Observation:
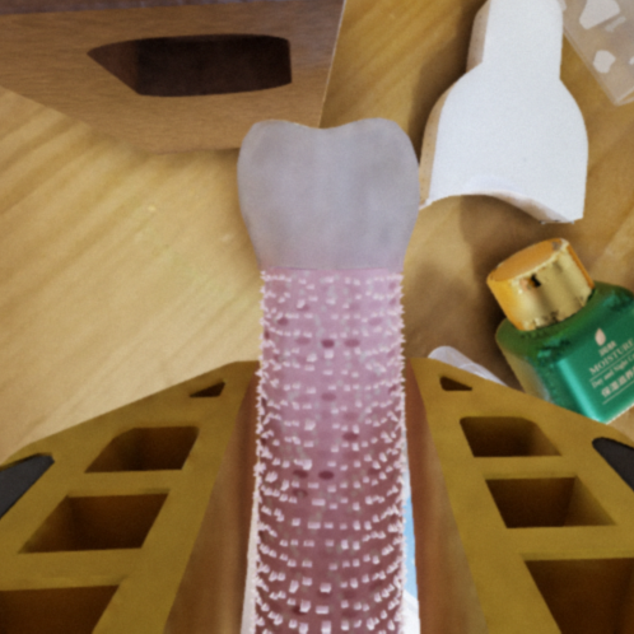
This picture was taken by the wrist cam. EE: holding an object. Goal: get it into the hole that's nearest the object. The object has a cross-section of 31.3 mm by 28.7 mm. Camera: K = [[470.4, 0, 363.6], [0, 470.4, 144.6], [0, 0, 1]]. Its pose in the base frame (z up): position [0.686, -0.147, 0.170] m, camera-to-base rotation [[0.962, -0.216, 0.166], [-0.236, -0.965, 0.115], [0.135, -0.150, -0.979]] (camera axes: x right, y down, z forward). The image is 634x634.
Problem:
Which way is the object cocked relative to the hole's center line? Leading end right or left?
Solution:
Right

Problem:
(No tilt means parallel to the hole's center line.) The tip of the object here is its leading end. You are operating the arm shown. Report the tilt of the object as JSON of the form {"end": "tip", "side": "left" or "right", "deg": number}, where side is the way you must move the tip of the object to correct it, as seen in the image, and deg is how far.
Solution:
{"end": "tip", "side": "left", "deg": 7}

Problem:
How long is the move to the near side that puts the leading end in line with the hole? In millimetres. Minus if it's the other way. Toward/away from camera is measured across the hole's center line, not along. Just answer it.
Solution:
1

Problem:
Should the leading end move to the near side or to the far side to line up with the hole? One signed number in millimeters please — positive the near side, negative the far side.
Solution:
1

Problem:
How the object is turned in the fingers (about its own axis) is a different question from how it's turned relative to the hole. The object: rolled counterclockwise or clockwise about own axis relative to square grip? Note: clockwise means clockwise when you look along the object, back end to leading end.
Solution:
Counterclockwise

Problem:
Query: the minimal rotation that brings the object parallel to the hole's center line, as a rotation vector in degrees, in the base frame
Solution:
[-1, 0, 7]

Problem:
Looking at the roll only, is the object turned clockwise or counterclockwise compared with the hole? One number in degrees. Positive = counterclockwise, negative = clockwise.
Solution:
13

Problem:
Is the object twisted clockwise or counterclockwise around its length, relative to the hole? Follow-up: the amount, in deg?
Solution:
Counterclockwise, 13°

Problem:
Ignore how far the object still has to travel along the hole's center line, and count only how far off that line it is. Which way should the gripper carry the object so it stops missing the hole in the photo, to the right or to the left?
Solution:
It should carry it to the left.

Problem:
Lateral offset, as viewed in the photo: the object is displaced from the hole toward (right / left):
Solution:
Right

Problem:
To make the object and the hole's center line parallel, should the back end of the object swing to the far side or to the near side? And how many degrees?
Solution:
Near side, 1°

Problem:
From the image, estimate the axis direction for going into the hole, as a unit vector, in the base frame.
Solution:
[0.12, 0.99, 0.00]

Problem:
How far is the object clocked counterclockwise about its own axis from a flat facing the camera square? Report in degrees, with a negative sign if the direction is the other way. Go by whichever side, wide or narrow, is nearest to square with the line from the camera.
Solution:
9

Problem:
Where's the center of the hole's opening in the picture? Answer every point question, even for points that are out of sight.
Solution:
(205, 70)

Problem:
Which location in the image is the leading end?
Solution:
(337, 132)

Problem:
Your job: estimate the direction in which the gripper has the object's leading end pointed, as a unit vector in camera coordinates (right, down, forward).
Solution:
[0.00, -0.99, 0.13]

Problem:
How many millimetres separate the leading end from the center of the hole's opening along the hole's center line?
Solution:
13 mm

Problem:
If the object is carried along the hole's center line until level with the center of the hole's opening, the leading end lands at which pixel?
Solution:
(329, 64)
